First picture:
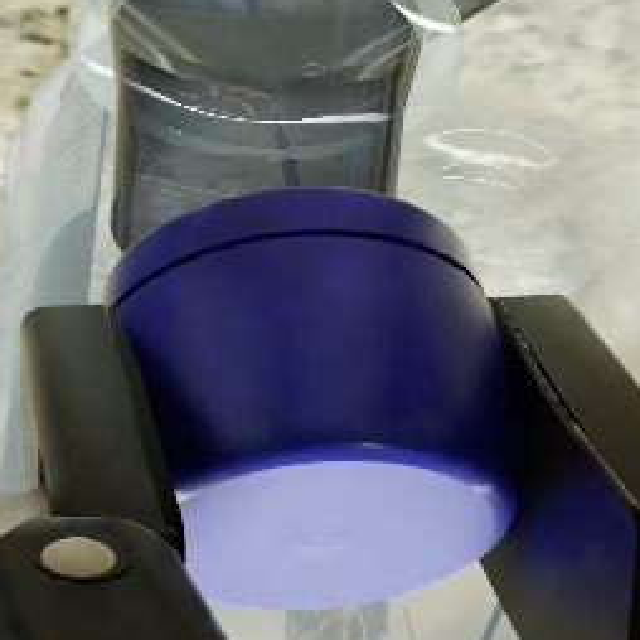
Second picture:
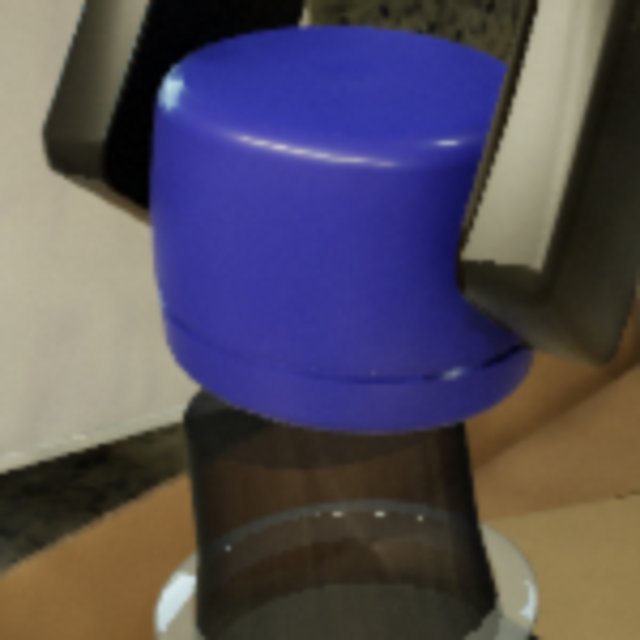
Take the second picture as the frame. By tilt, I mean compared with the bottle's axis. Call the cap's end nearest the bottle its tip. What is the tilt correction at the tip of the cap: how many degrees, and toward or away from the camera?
3° toward the camera

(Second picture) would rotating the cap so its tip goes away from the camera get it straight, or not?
no

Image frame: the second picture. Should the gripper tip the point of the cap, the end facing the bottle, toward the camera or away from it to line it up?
Toward the camera

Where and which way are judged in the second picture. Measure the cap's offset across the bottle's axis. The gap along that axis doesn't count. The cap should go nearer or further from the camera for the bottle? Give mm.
Further, 1 mm.

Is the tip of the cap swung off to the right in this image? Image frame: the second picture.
No.

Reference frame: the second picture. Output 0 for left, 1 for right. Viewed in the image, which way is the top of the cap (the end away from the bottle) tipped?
1

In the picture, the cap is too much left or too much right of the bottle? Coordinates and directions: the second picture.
Too much right

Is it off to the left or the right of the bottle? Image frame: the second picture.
right
